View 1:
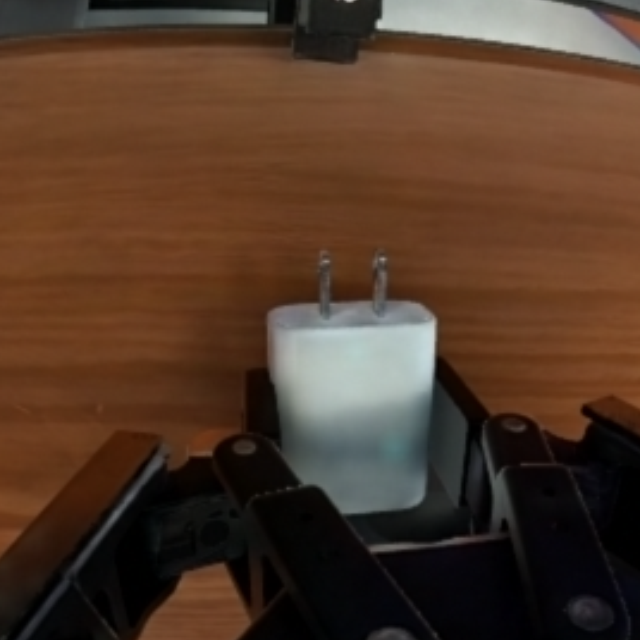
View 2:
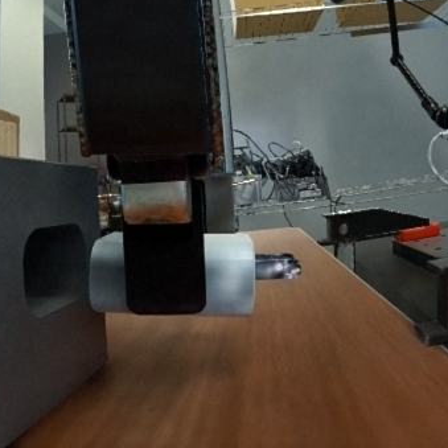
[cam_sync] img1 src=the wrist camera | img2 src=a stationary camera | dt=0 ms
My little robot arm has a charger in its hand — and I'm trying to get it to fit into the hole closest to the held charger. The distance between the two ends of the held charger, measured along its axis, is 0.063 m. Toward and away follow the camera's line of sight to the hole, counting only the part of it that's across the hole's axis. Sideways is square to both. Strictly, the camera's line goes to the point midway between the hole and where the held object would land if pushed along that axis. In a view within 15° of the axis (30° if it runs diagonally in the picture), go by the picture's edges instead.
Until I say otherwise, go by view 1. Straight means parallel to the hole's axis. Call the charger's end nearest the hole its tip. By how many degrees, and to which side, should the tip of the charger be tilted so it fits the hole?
8° to the left

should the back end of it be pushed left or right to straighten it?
right

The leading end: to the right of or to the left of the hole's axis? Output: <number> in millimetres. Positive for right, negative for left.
-24

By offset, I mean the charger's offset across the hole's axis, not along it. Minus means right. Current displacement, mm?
24 mm

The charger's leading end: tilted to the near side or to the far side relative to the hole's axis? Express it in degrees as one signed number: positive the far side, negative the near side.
-2

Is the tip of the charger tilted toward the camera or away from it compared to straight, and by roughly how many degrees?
Toward the camera, 2°

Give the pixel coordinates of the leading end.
(349, 491)

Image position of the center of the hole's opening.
(438, 516)

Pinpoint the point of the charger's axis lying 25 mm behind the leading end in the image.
(350, 402)

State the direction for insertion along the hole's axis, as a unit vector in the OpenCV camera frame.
[-0.09, 0.92, 0.39]

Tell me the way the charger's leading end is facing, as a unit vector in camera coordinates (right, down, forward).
[0.04, 0.94, 0.33]

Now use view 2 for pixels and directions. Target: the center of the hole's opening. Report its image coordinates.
(58, 267)

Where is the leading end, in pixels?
(104, 269)

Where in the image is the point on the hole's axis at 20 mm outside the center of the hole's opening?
(125, 268)

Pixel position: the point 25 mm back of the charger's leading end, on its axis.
(180, 272)

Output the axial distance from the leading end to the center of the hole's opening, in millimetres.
4

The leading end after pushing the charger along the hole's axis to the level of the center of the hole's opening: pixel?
(91, 269)

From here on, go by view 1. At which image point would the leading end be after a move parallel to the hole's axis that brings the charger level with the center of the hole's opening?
(346, 504)
